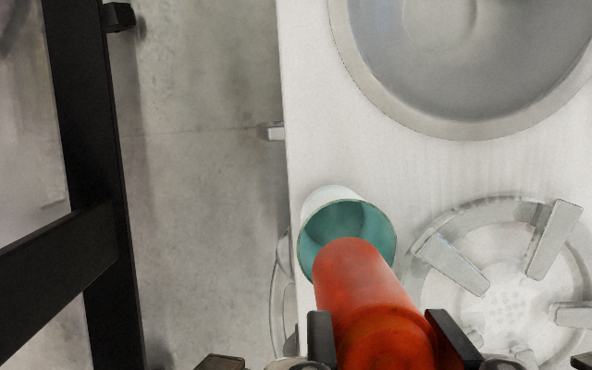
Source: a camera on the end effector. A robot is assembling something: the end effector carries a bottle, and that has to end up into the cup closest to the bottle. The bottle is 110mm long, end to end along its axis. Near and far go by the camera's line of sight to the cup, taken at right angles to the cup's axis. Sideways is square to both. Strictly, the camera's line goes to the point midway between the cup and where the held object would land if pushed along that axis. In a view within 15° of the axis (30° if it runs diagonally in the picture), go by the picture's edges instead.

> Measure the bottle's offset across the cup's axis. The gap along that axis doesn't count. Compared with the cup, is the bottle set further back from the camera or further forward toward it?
Further back
